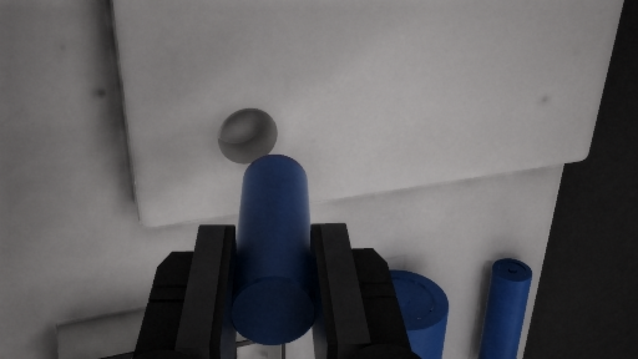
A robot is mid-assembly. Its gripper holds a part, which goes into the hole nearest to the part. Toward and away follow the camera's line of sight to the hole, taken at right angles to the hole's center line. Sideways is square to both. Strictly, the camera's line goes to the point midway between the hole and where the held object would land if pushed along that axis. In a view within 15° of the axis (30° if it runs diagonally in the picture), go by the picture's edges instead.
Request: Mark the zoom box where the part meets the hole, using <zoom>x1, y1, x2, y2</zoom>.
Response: <zoom>180, 29, 510, 359</zoom>
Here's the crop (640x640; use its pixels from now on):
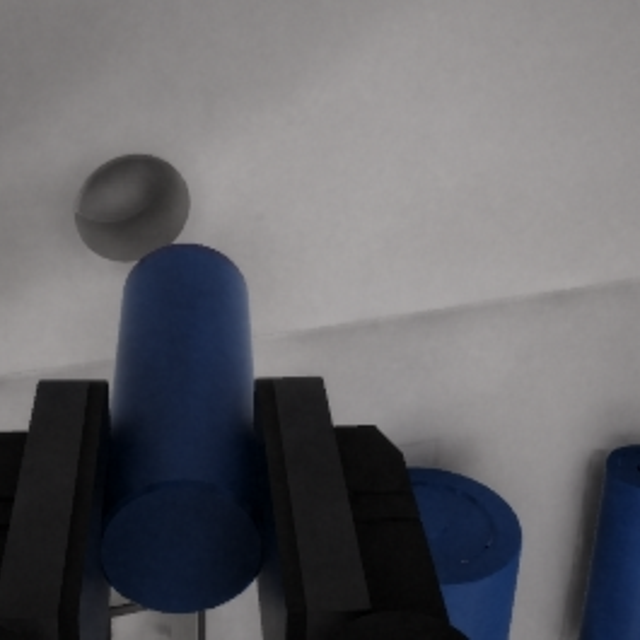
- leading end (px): (185, 297)
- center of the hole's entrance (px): (133, 209)
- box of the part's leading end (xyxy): [122, 240, 248, 351]
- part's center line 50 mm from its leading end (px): (187, 547)
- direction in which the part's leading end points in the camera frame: [-0.06, -0.47, 0.88]
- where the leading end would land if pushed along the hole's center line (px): (135, 210)
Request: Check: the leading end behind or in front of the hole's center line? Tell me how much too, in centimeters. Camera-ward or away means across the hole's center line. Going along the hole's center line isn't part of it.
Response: behind, 0.04 cm
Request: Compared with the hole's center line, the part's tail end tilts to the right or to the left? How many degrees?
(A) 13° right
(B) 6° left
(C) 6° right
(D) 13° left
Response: D
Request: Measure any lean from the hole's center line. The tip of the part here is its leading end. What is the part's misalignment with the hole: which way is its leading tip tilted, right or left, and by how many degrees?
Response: Right, 13 degrees
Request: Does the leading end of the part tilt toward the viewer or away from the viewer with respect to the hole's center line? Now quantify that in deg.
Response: away, 7°
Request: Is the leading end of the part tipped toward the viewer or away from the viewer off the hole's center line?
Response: away
